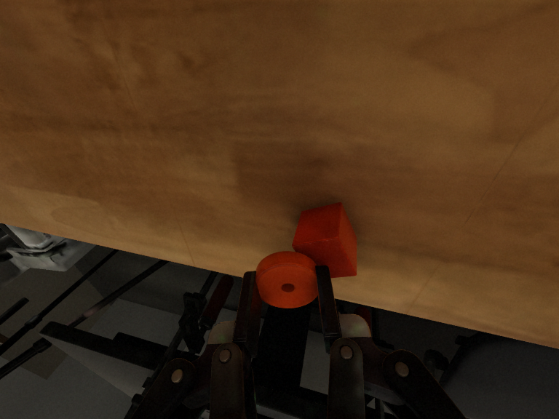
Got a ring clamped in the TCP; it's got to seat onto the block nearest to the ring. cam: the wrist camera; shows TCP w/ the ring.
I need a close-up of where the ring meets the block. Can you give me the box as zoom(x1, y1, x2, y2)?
zoom(200, 150, 390, 340)
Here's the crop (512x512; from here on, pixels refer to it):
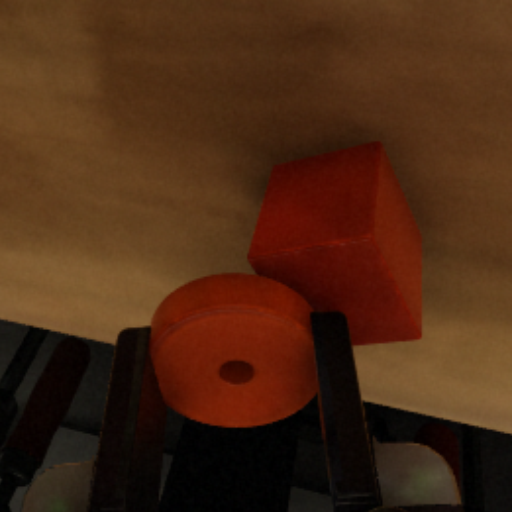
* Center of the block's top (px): (334, 300)
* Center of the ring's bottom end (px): (234, 335)
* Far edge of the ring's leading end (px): (228, 391)
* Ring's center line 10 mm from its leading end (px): (234, 372)
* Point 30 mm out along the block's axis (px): (315, 431)
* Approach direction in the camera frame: [0.26, -0.61, 0.75]
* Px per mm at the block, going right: 4.8
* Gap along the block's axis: 9 mm
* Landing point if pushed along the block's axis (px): (243, 304)
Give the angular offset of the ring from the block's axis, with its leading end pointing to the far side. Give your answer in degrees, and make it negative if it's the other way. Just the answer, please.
+8
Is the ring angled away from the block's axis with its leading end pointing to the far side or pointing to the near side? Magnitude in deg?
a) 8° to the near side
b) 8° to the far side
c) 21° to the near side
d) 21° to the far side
b
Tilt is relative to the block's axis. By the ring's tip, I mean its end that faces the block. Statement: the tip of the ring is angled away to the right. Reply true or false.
false
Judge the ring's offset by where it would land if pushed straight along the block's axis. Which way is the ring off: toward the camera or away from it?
Away from the camera, 9 mm.
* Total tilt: 15°
